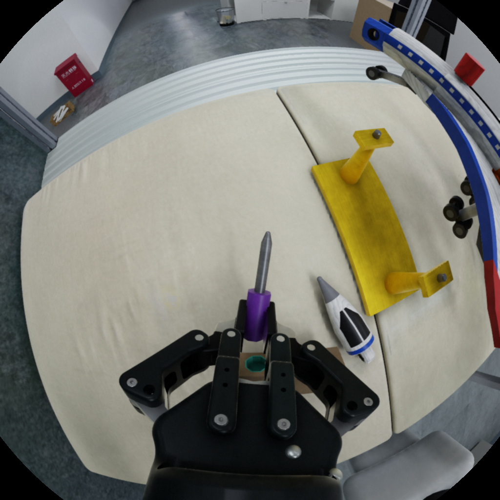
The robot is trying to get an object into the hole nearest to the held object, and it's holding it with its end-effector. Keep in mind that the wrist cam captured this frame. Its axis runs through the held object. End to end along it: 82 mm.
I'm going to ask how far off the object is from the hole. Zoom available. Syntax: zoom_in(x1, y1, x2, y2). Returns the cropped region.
zoom_in(170, 270, 330, 430)
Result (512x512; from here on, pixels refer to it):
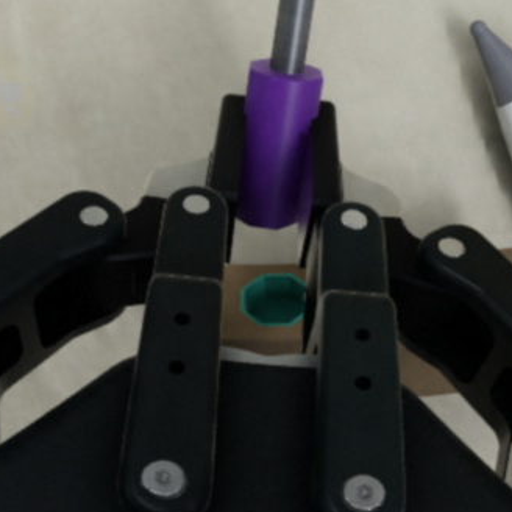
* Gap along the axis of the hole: 37 mm
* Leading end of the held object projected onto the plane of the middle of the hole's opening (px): (269, 305)
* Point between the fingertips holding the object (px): (274, 126)
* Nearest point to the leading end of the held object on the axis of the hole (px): (271, 205)
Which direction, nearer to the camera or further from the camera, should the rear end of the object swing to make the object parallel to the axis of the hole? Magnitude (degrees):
Nearer, 14 deg
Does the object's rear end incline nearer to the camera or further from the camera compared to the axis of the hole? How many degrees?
Further, 14 deg
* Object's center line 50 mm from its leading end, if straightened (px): (253, 35)
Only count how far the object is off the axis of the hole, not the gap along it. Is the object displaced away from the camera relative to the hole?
No
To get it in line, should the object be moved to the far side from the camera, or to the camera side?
To the far side from the camera, 2 mm.
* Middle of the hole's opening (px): (276, 299)
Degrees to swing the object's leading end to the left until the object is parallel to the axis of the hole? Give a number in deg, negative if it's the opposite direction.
-11
